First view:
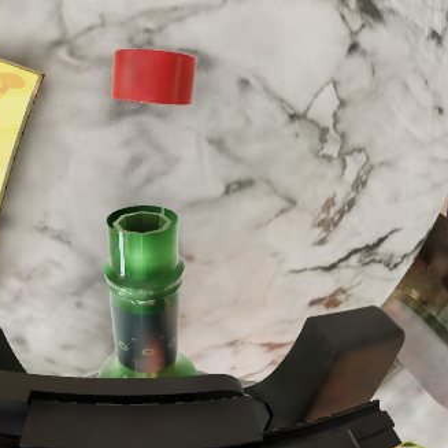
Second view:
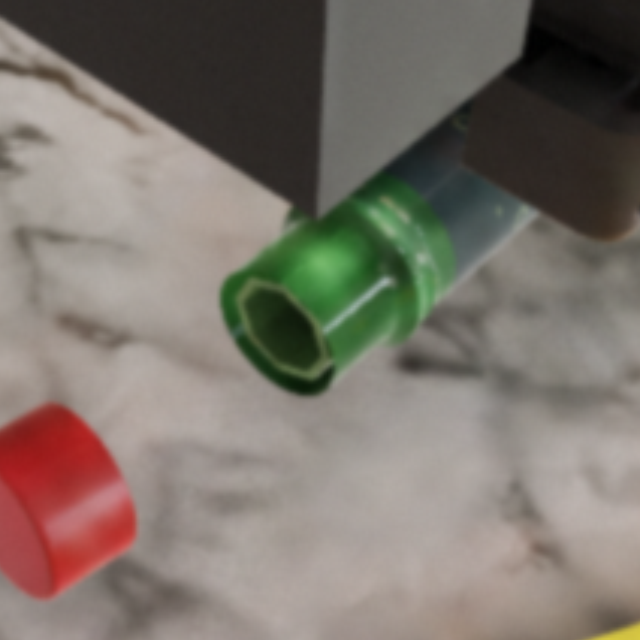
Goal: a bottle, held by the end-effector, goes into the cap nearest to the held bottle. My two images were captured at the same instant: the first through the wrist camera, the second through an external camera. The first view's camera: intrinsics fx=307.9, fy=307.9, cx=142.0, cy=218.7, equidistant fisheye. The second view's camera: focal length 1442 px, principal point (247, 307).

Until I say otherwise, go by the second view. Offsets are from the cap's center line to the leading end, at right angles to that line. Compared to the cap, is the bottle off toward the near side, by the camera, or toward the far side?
Toward the near side, 5.0 mm.

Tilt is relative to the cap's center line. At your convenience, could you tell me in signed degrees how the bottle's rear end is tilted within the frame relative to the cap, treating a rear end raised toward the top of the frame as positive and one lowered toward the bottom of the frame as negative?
+8°

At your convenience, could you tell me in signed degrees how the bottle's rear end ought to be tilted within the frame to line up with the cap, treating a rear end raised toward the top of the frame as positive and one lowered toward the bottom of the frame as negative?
-8°

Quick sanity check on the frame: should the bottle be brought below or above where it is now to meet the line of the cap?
Below

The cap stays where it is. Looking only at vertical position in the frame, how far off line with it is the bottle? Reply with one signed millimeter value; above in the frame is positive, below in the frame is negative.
+3.3 mm
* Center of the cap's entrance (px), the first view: (151, 99)
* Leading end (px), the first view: (142, 218)
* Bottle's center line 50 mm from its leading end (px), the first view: (146, 335)
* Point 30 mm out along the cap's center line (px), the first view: (143, 194)
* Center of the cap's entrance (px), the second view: (84, 476)
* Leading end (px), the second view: (275, 334)
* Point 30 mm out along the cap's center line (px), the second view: (244, 378)
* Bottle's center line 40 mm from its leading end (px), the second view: (435, 200)
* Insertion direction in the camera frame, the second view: [-0.74, 0.43, -0.52]
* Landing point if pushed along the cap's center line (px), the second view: (84, 448)
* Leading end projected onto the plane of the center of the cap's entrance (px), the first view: (152, 101)

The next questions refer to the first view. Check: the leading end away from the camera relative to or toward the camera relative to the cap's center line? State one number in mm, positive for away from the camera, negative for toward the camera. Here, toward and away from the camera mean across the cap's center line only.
-5.9

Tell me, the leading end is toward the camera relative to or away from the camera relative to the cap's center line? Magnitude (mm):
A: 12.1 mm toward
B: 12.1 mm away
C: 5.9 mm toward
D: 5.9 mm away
C
